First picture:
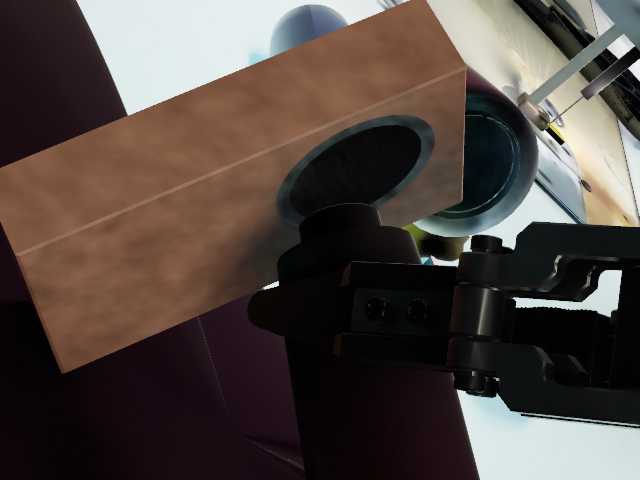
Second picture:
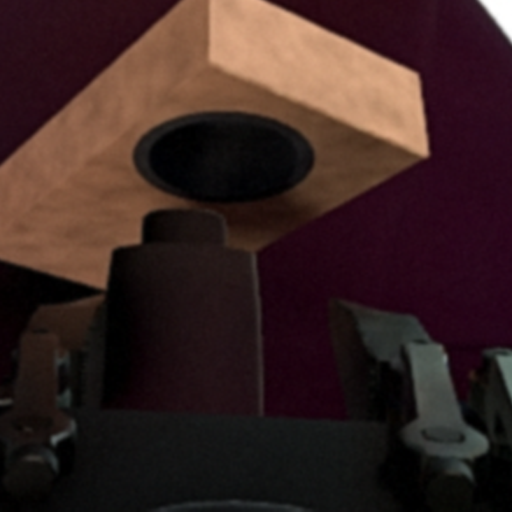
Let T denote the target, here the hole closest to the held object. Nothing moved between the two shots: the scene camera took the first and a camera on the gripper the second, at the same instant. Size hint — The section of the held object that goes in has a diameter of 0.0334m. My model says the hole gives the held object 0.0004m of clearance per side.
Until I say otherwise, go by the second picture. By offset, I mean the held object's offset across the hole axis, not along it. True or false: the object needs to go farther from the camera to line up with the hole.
False
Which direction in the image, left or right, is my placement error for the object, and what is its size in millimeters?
Left, 9 mm
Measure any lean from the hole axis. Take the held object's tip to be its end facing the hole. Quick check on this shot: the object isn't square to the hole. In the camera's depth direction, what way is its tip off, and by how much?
Toward the camera, 17.5°
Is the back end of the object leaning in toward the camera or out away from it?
away
